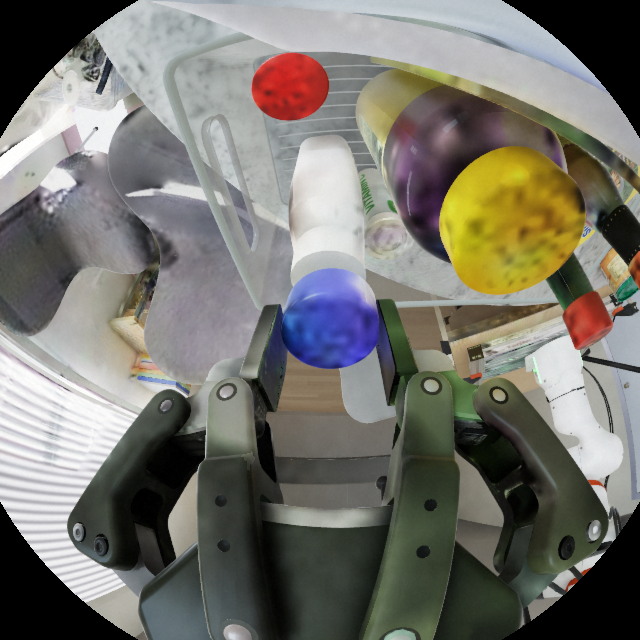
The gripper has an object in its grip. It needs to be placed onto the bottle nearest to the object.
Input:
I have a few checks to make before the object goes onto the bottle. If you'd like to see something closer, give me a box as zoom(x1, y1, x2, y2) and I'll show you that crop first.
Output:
zoom(250, 180, 430, 360)
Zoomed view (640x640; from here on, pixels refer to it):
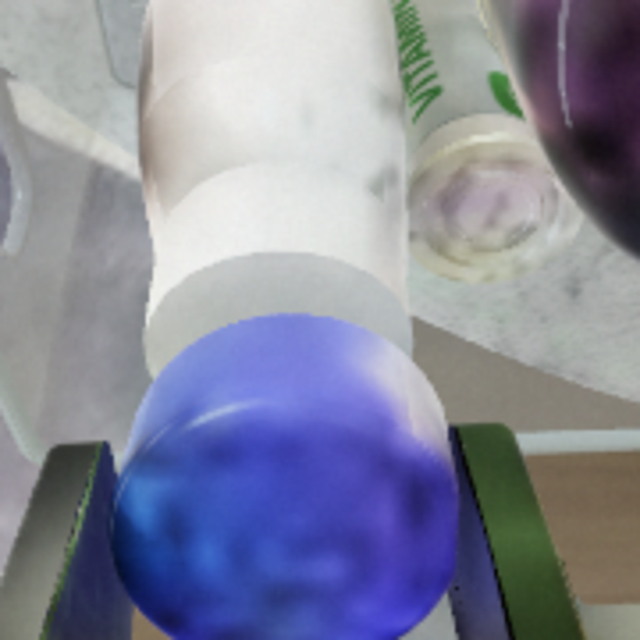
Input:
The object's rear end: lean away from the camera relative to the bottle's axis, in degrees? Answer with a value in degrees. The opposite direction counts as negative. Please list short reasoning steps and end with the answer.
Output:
If it were straight, the object would be seen about 55° from end-on
It's seen about 37° from end-on
Its rear end leans 55 - 37 = 18° toward the camera, so its leading end points away from the camera
=> -18
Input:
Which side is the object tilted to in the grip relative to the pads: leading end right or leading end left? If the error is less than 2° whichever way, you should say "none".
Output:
none
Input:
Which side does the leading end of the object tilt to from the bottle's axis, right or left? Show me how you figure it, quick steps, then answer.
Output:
Leading end at (289, 460)
10 mm back along its center line: (288, 514)
If it were straight, that would be at (291, 532)
The difference has a component of 2.7 px left
At about 8.91 px/mm, that's 2.7 / 8.91 = 0.3 mm
Its rear end leans asin(0.3 / 10) = 2° that way, so its leading end points right
=> right
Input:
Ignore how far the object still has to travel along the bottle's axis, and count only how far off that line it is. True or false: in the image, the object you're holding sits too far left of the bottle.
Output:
False
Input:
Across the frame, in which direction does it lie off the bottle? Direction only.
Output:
right
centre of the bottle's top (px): (279, 355)
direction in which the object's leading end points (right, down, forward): [0.05, -0.64, 0.77]
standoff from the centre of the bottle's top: 16.3 mm
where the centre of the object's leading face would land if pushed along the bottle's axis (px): (286, 357)
